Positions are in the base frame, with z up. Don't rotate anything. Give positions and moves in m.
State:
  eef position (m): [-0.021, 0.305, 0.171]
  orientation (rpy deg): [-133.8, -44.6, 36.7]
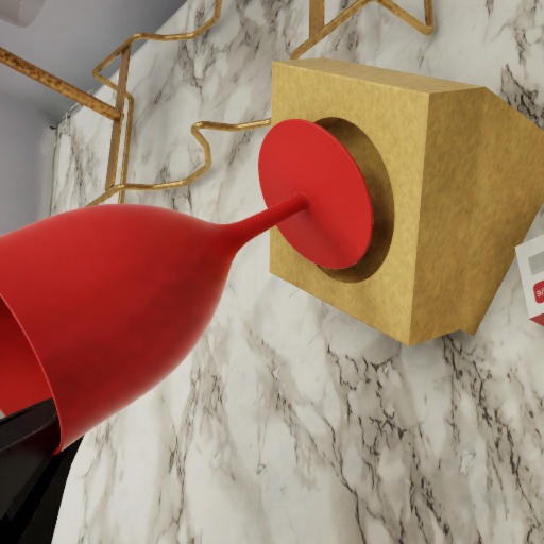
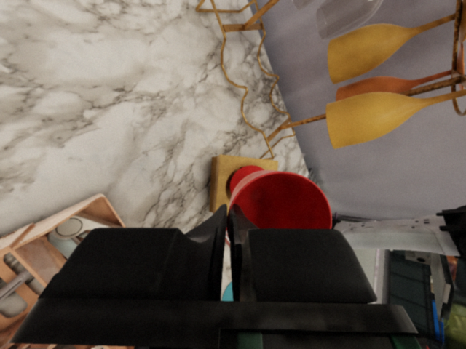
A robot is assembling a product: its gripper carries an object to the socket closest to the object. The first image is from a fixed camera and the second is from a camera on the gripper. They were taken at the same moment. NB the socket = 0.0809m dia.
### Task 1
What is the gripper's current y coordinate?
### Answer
0.305 m
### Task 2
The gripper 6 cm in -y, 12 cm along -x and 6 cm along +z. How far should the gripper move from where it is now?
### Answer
[-0.120, -0.060, 0.060]
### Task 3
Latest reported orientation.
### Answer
[-133.8, -44.6, 36.7]
